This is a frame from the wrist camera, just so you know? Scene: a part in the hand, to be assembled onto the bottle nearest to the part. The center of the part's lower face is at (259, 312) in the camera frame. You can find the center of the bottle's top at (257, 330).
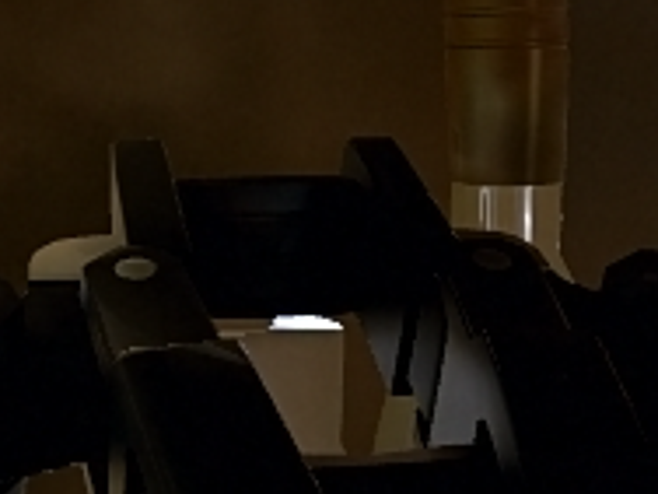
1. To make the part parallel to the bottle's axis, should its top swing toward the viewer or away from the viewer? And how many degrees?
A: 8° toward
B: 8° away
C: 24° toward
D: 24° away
A
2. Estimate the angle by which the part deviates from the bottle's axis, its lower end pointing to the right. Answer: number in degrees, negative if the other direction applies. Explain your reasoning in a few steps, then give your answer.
Lower end at (259, 312)
10 mm back along its center line: (259, 242)
If it were straight, that would be at (260, 243)
The difference has a component of 1.3 px to the left
At about 6.99 px/mm, that's 1.3 / 6.99 = 0.2 mm
Its top leans asin(0.2 / 10) = 1° that way, so its lower end points to the right
Answer: 1
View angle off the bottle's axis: 77°
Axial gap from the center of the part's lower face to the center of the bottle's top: 2.6 mm
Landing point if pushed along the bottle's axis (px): (259, 330)
